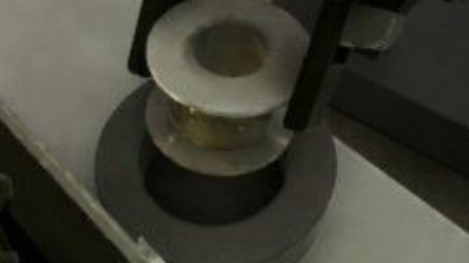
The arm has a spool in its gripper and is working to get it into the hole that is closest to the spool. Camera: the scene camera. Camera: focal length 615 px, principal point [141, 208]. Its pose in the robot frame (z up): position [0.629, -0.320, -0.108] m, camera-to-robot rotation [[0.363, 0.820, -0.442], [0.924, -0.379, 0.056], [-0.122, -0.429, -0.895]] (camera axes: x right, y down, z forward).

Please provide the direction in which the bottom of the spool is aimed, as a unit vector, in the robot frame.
[0.06, -0.15, -0.99]

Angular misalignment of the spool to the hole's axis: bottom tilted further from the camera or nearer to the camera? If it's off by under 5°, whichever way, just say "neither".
nearer

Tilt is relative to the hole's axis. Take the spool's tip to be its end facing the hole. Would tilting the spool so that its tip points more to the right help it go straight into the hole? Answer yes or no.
yes

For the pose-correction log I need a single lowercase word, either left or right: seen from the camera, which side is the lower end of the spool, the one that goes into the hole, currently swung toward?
left

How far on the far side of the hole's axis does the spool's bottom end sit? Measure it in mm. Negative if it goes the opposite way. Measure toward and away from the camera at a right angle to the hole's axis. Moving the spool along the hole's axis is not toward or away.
13.7

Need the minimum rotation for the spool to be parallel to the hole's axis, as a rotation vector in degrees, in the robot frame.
[9, 3, 0]

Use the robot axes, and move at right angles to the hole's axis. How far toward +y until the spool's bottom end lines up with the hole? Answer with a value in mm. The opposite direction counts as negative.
-7.9

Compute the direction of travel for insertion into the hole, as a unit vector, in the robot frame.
[0.00, 0.00, -1.00]

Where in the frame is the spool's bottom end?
[219, 116]

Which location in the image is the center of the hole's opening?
[212, 157]

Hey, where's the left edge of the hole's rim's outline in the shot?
[137, 159]

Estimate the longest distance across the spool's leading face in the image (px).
148

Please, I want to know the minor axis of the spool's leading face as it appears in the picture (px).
112

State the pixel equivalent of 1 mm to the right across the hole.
2.9

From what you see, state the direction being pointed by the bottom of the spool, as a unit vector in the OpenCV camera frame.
[0.00, 0.53, 0.85]

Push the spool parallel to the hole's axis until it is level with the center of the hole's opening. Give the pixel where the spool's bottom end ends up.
[219, 123]
